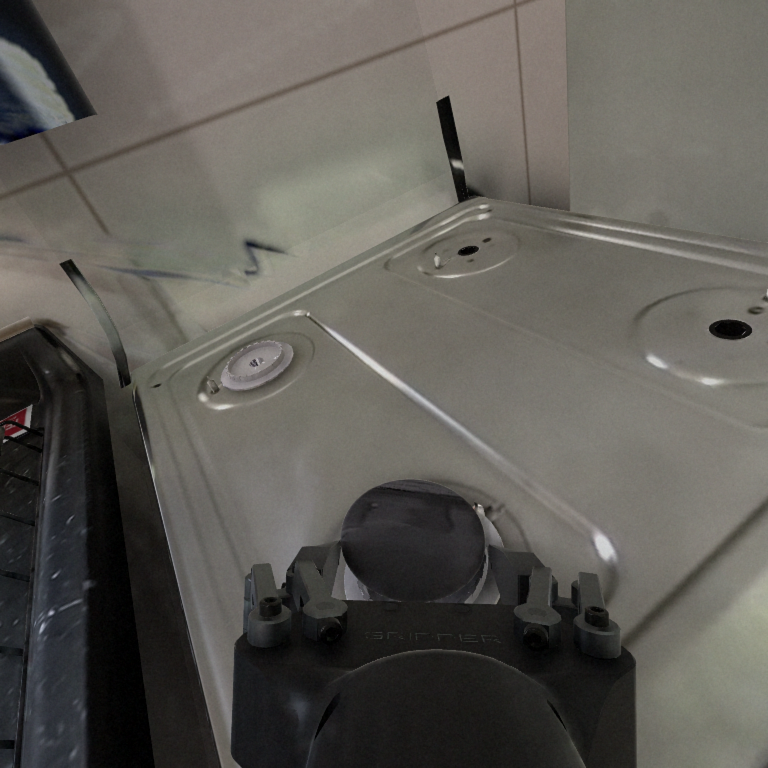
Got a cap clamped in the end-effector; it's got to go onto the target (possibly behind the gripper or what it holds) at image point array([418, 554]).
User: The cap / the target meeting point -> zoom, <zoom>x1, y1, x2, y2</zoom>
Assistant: <zoom>210, 370, 500, 660</zoom>
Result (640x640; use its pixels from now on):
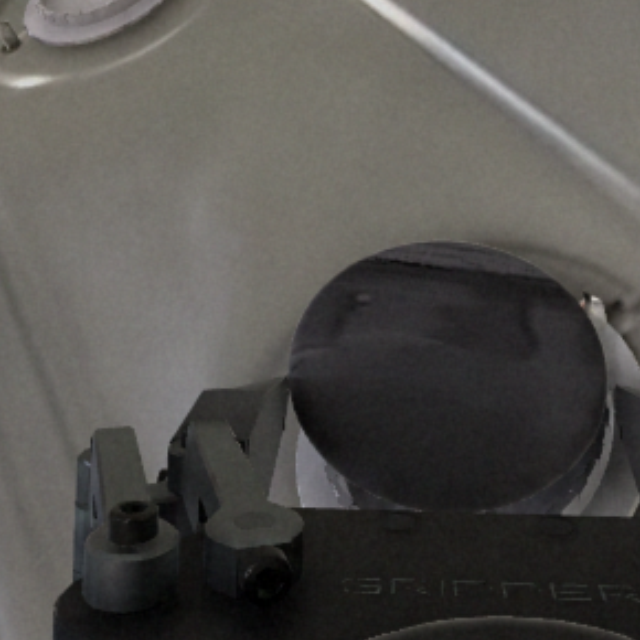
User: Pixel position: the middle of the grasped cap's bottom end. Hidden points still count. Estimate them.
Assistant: [446, 366]
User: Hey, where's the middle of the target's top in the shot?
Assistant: [460, 407]
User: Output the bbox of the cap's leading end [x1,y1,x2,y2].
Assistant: [289, 253, 605, 515]
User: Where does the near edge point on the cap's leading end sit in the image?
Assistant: [507, 509]
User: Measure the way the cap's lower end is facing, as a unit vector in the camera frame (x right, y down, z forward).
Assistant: [0.01, 0.85, 0.52]
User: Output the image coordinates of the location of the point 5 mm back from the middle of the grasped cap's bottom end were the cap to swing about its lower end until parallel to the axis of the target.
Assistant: [441, 354]
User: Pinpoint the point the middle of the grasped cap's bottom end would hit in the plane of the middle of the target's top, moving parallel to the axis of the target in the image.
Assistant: [457, 393]
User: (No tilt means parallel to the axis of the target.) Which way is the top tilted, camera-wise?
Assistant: Away from the camera.
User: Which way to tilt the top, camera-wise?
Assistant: Toward the camera.
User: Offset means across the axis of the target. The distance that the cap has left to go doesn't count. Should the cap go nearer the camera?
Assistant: Yes
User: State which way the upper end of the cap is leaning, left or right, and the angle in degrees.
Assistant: Right, 16 degrees
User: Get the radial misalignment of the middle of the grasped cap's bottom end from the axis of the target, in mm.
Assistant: 4 mm
